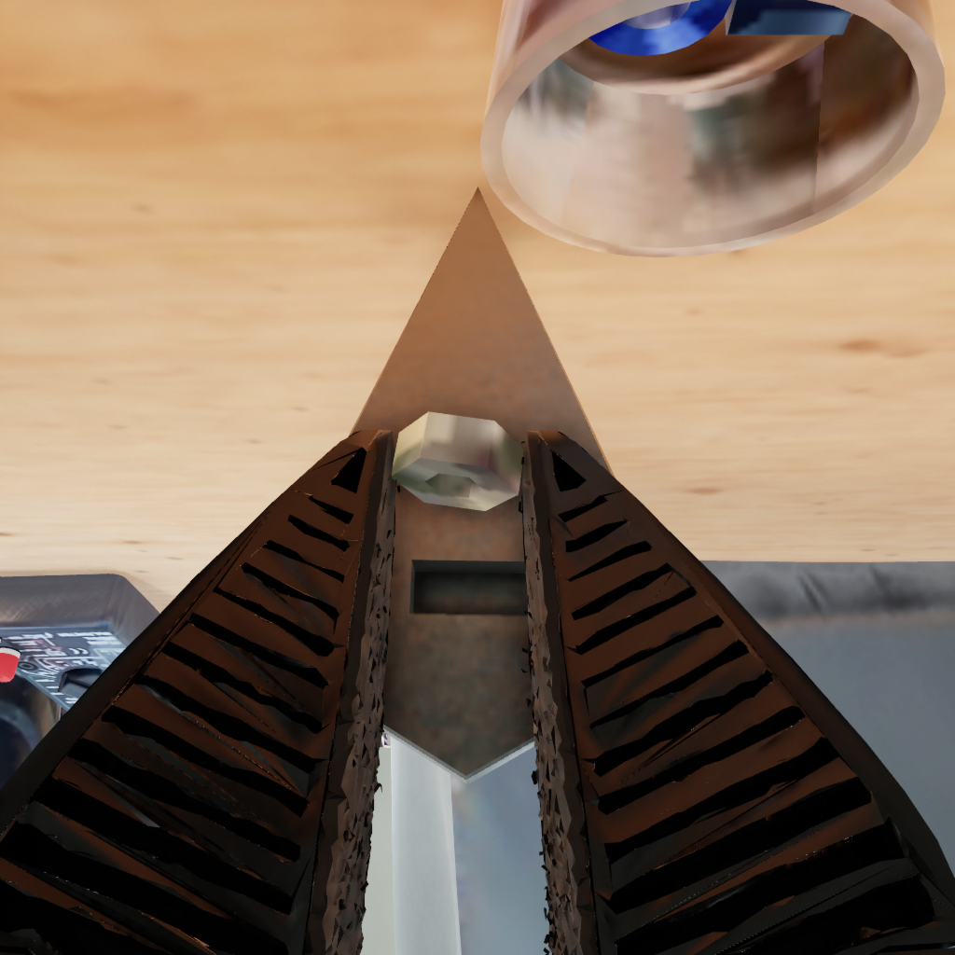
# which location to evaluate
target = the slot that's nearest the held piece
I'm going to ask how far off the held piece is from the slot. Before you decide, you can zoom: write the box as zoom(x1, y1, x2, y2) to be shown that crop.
zoom(260, 390, 540, 670)
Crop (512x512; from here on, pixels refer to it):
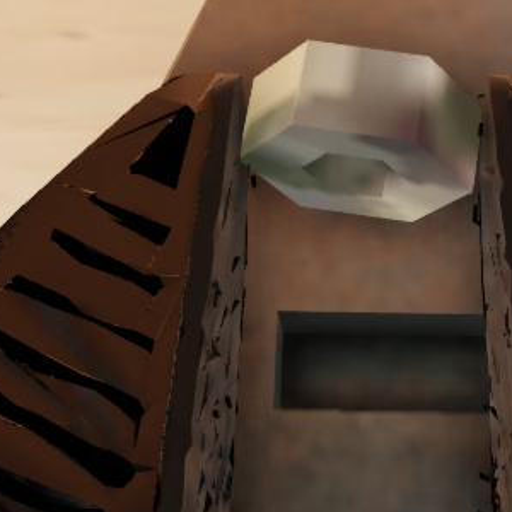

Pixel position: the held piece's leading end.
[362, 174]

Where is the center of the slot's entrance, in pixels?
[383, 361]

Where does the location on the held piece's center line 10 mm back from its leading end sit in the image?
[361, 100]

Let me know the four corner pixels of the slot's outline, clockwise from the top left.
[277, 310], [492, 314], [491, 413], [273, 409]

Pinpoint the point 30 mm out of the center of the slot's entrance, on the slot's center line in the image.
[377, 244]

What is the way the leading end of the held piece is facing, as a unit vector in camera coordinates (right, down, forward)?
[-0.01, 0.40, 0.92]

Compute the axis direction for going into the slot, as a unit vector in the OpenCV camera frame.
[0.00, 0.31, 0.95]

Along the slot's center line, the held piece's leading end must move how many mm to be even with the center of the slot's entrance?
Hard to tell from nearly end-on: roughly 19 to 33 mm. A look from the side would help.

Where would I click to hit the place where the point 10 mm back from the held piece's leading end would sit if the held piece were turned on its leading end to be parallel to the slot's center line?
[358, 117]

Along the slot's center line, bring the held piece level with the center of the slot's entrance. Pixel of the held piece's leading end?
[369, 276]

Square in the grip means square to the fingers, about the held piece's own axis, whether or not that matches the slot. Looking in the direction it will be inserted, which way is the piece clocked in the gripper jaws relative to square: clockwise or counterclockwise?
Clockwise

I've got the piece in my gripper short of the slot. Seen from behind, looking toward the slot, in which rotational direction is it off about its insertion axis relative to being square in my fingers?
Clockwise

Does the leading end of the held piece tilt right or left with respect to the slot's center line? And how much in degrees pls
1° left

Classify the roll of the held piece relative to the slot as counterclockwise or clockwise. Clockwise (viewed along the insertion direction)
clockwise

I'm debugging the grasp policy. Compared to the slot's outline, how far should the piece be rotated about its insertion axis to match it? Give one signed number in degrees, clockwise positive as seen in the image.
-7°

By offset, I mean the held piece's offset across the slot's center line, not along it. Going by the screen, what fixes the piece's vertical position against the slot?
Bring it lower

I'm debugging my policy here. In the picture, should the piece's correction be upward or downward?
Downward

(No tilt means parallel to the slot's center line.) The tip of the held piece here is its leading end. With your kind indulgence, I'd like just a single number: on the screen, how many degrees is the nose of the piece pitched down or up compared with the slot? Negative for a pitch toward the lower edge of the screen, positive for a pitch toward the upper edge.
-6°

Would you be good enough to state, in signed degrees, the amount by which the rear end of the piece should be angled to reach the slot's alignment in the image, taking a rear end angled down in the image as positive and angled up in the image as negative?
+6°
